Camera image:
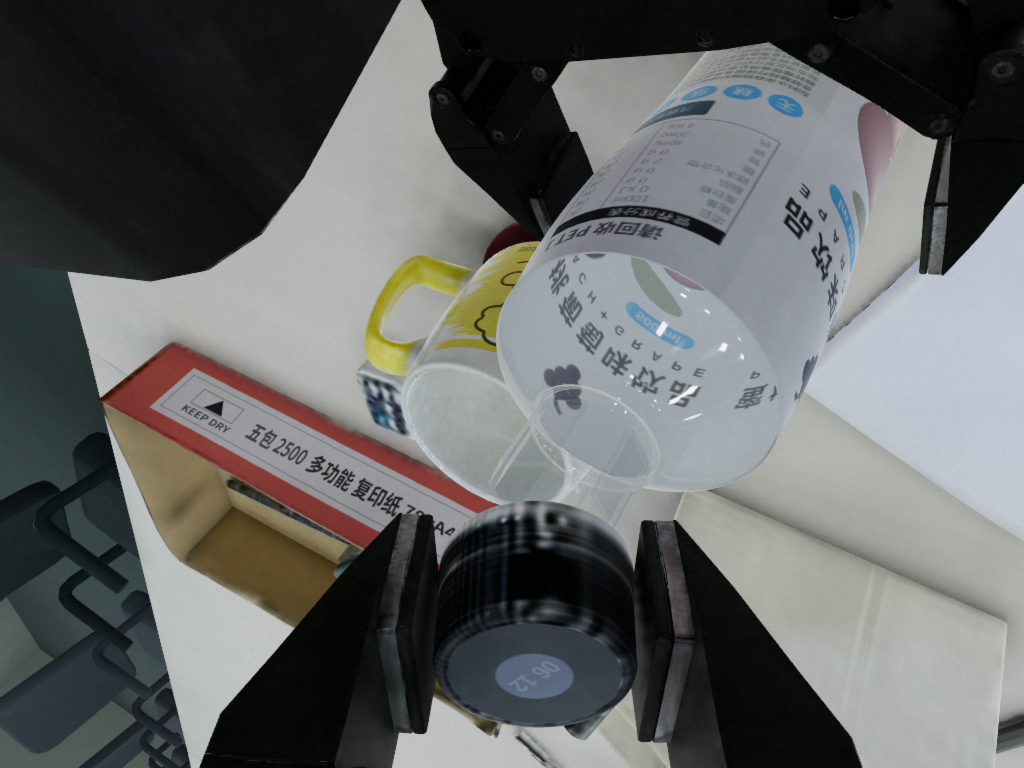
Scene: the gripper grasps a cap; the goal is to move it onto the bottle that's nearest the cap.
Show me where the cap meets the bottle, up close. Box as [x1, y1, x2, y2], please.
[380, 330, 760, 710]
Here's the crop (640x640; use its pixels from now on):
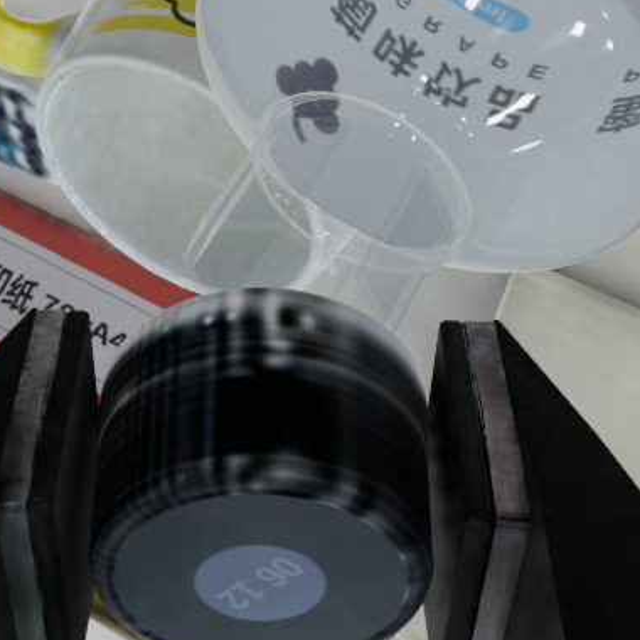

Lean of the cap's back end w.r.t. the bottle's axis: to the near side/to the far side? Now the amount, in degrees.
Near side, 16.7°

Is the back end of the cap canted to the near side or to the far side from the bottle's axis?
Near side

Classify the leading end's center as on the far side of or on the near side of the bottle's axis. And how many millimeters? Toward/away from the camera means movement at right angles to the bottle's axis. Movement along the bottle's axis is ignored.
Near side, 5.4 mm

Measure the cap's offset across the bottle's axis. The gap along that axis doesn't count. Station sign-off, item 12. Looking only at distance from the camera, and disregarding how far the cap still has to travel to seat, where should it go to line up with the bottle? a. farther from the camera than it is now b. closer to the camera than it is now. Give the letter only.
a

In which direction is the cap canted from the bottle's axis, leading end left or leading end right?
Left

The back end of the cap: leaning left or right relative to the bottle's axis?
Right

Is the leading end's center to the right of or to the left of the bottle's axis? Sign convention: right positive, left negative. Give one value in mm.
3.0

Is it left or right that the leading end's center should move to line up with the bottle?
Left
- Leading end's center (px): (262, 399)
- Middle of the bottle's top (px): (286, 302)
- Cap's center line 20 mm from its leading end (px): (259, 581)
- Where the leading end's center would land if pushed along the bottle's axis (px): (324, 293)
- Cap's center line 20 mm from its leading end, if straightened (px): (160, 573)
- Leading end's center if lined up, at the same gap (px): (224, 404)
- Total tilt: 27.6°
